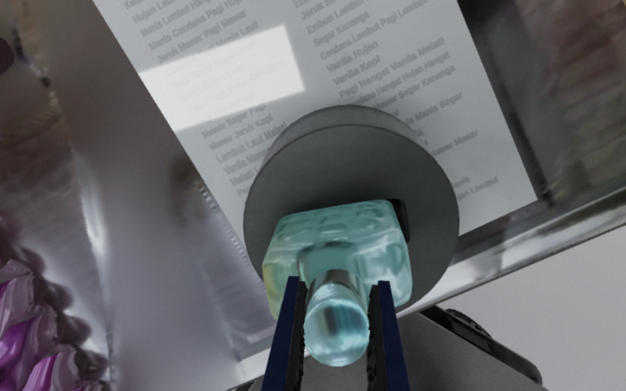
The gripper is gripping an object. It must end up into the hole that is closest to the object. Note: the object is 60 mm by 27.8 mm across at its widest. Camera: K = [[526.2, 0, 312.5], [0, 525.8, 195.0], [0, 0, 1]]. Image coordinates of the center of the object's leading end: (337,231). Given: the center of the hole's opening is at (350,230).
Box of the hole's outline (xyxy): [288, 195, 411, 263]
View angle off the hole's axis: 23 degrees
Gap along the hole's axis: 2.9 mm
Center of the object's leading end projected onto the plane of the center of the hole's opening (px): (337,228)

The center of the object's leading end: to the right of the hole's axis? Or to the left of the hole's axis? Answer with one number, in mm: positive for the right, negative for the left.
-6.6

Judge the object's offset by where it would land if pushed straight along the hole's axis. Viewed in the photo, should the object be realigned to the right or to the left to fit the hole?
Right

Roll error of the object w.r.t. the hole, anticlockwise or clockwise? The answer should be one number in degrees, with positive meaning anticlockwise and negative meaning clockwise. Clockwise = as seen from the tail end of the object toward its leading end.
0

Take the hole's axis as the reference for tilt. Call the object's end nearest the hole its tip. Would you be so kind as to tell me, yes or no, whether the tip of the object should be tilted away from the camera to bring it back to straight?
No

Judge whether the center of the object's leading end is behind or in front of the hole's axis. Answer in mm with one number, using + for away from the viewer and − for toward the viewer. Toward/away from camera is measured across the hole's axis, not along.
-1.3

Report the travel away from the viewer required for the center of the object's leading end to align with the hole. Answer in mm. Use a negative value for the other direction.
1.3
